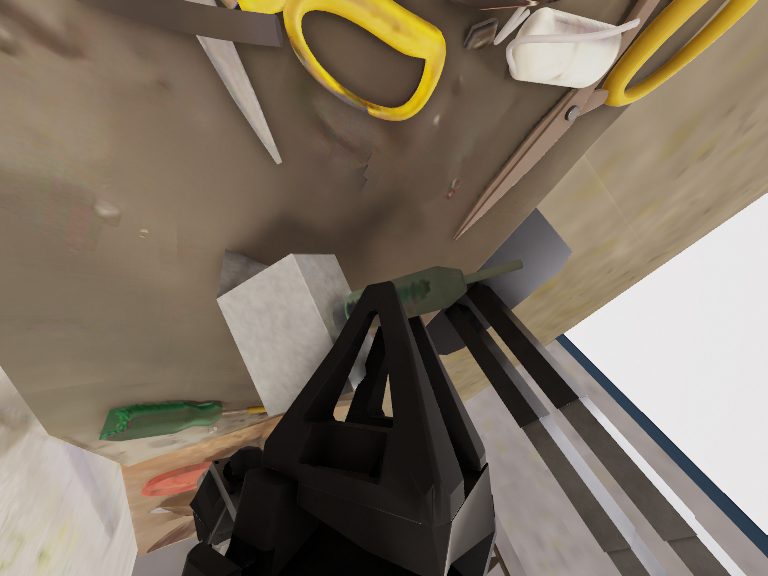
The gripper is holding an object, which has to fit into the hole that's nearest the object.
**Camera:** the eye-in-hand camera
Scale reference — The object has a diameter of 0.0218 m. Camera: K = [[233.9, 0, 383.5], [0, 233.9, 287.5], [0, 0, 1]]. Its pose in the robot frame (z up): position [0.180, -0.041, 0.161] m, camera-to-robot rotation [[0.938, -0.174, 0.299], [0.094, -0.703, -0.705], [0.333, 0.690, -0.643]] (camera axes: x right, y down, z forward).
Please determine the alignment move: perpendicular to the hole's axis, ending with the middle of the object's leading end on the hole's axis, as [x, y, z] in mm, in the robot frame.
[-1.3, 0.1, 4.1]
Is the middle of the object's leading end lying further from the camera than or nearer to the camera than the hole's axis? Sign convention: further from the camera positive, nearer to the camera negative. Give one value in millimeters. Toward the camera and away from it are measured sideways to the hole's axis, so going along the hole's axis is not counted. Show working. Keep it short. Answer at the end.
Leading end at (355, 311), hole at (346, 321)
Gap along the axis ≈ 5.3 mm
Pushed straight in, it lands at (347, 315)
Its miss has a component of 3.0 px further from the camera
Scale that way ≈ 0.95 px/mm
Offset = 3.0 / 0.95 = 3.2 mm
So: +3.2
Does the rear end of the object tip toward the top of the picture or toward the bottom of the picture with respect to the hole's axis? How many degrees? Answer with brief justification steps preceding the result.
Leading end at (355, 311)
50 mm back along its center line: (443, 286)
If it were straight, that would be at (440, 274)
The difference has a component of 11.9 px toward the bottom of the picture
At about 2.13 px/mm, that's 11.9 / 2.13 = 5.6 mm
Its rear end leans asin(5.6 / 50) = 6° that way, so its leading end points toward the top of the picture
So: down, 6 degrees
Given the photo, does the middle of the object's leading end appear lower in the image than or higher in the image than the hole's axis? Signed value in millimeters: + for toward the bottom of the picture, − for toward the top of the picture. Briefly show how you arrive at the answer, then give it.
Leading end at (355, 311), hole at (346, 321)
Gap along the axis ≈ 5.3 mm
Pushed straight in, it lands at (347, 315)
Its miss has a component of 5.4 px toward the top of the picture
Scale that way ≈ 1.81 px/mm
Offset = 5.4 / 1.81 = 3.0 mm
So: -3.0
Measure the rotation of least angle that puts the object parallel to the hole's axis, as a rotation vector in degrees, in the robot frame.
[-5, 6, 0]
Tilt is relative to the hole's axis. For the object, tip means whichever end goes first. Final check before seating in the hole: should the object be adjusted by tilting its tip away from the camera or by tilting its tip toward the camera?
It should be adjusted by tilting its tip 5° toward the camera.
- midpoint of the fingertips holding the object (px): (390, 292)
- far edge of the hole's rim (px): (356, 316)
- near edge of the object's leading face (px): (344, 315)
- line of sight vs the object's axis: 57 degrees
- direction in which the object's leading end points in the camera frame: [-0.87, 0.28, 0.41]
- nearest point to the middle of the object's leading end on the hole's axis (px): (354, 317)
